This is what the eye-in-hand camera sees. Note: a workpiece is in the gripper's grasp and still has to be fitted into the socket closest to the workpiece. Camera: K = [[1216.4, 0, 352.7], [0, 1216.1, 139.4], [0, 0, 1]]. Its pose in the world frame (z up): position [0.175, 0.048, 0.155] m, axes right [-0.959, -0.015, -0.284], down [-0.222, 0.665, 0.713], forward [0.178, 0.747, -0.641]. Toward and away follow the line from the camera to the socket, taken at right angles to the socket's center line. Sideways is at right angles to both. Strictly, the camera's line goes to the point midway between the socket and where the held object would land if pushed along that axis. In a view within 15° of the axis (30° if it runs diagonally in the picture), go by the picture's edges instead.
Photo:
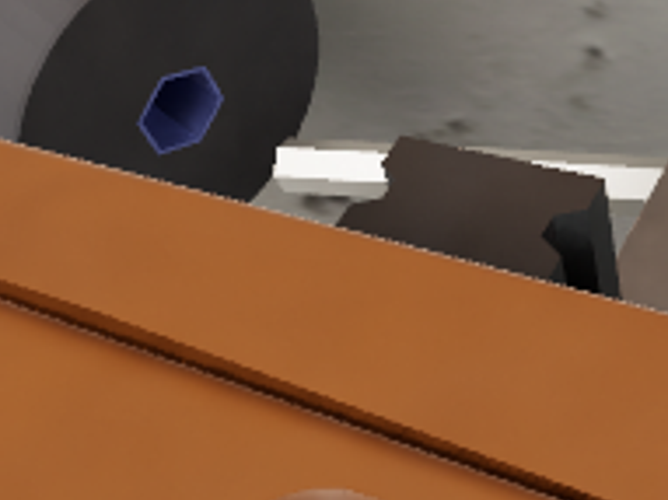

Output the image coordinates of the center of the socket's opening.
[181, 110]
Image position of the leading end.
[286, 164]
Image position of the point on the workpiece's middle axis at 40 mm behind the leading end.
[586, 180]
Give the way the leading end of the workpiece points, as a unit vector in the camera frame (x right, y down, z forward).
[-0.92, -0.04, 0.39]
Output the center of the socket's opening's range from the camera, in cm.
16.4 cm
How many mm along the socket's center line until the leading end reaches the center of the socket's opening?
13.2 mm
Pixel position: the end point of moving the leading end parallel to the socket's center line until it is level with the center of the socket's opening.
[225, 120]
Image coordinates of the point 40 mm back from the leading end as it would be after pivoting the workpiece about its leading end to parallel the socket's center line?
[512, 328]
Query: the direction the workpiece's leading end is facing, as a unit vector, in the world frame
[0.96, 0.28, -0.01]
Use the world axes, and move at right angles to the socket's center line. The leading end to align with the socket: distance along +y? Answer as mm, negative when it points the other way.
-5.8
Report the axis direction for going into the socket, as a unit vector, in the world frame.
[0.85, 0.15, -0.51]
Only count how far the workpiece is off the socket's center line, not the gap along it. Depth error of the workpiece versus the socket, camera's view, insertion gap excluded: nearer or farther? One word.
farther
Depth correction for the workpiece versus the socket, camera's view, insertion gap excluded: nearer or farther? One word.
nearer
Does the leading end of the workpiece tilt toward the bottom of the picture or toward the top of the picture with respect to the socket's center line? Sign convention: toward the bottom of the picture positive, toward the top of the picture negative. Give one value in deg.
29
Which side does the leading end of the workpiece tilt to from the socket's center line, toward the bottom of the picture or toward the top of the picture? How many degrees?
down, 29 degrees
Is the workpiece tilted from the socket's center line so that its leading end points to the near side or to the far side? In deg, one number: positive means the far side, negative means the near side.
-7
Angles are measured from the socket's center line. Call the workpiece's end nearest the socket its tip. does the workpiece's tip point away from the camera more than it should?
no
